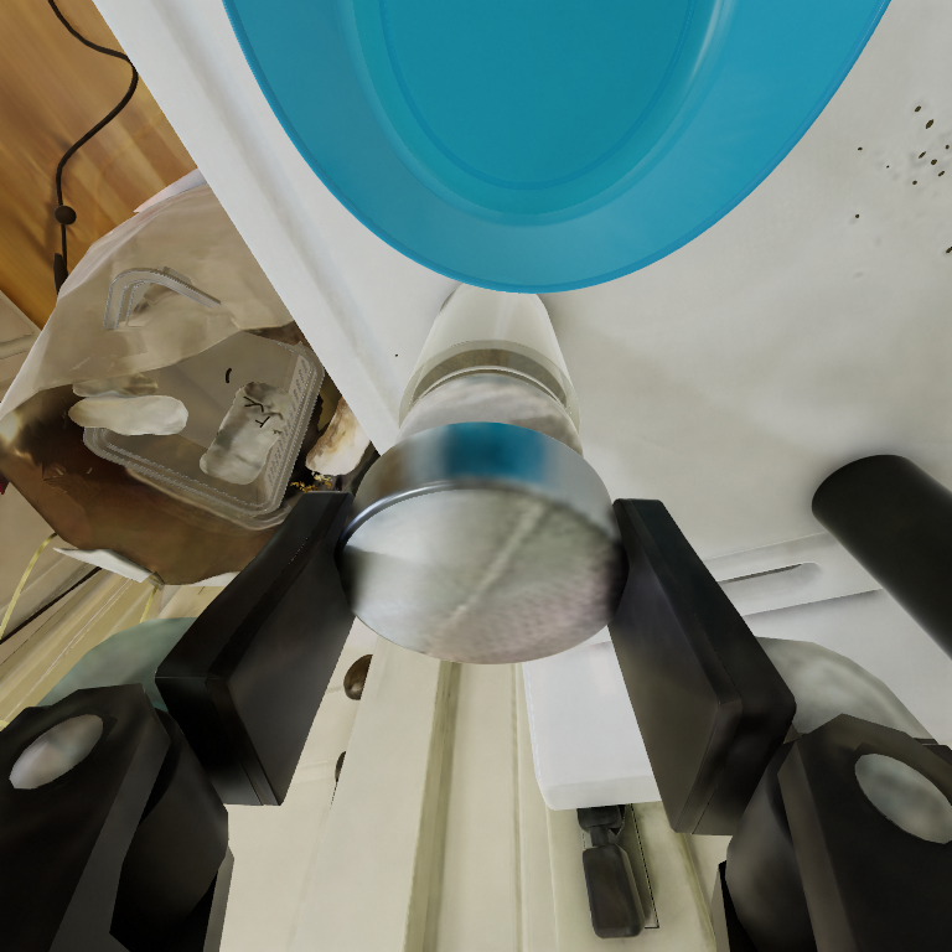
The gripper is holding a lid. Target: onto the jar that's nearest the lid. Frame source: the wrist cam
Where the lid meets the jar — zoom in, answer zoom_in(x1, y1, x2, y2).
zoom_in(290, 330, 650, 690)
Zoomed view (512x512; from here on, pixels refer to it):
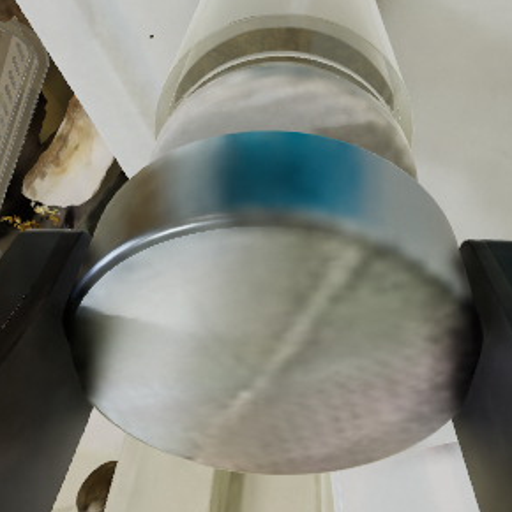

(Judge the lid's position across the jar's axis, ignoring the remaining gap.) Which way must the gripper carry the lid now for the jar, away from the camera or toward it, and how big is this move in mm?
Toward the camera, 1.8 mm.

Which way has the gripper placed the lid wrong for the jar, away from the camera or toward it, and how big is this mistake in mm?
Away from the camera, 1.8 mm.

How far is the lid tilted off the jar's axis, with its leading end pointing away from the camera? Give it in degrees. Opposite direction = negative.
-4

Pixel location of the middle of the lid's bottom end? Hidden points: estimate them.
[274, 280]

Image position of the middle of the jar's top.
[279, 210]

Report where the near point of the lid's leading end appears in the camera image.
[280, 126]

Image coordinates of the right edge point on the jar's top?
[419, 216]

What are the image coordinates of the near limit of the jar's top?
[285, 80]

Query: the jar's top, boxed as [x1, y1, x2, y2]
[142, 82, 420, 308]

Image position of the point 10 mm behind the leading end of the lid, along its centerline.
[270, 345]

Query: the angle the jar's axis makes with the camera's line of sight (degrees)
36

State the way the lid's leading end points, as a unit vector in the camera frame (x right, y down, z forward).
[0.05, -0.63, 0.77]

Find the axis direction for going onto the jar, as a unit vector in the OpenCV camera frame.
[0.04, -0.58, 0.81]

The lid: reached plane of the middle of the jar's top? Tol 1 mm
no

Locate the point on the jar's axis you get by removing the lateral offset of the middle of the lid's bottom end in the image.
[277, 269]

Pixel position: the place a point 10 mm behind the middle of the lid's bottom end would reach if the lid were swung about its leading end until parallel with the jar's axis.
[271, 341]

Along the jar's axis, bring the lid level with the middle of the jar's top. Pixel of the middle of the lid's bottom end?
[276, 219]

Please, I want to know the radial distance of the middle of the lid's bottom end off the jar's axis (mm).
1.8
